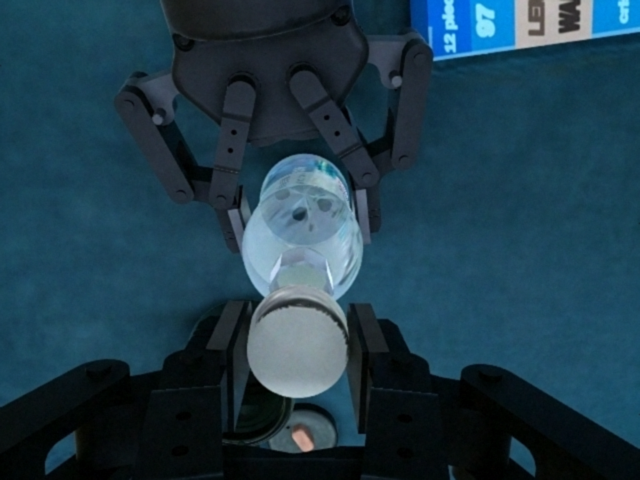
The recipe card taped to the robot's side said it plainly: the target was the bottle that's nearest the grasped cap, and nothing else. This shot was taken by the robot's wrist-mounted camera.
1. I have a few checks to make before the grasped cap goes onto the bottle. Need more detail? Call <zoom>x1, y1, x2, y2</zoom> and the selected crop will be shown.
<zoom>200, 170, 410, 380</zoom>
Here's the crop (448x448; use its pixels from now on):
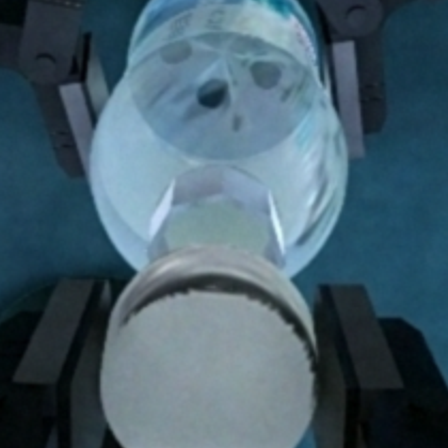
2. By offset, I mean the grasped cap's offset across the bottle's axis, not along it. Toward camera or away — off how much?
2.6 mm toward the camera.
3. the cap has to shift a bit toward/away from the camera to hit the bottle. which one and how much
away, 2.6 mm
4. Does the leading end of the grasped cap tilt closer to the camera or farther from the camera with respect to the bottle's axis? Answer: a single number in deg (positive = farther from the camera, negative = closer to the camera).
6
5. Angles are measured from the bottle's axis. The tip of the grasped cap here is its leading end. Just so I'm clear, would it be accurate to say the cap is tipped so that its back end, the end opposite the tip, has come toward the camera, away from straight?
Yes
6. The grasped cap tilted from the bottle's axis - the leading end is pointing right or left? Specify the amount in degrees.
1° left
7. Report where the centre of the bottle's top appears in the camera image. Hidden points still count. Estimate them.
(215, 258)
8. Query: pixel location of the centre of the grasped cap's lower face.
(211, 335)
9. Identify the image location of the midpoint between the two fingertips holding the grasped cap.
(210, 362)
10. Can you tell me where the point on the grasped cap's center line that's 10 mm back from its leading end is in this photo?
(210, 362)
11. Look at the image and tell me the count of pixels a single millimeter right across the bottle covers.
5.5
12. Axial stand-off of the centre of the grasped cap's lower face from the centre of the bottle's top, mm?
33.8 mm
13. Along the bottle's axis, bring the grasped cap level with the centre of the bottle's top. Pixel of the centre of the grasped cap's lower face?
(215, 245)
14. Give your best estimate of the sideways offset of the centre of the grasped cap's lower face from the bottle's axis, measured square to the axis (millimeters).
2.6
